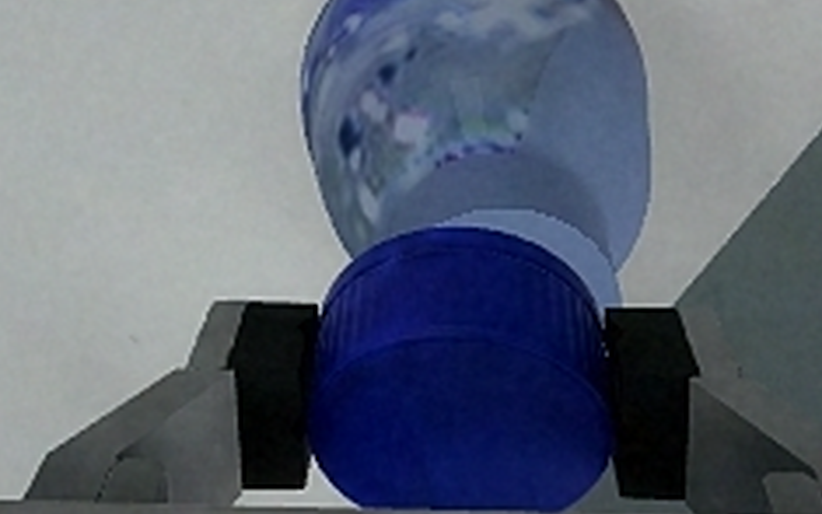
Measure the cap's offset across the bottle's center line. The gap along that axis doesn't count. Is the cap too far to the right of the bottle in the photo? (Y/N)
N

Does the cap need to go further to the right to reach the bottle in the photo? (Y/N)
Y

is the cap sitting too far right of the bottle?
no

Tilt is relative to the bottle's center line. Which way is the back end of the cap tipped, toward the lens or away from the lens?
Away from the lens

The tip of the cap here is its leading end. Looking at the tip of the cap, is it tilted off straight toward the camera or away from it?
Toward

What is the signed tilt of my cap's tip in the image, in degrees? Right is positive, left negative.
3°

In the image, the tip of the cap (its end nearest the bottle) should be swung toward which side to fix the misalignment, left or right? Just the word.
left
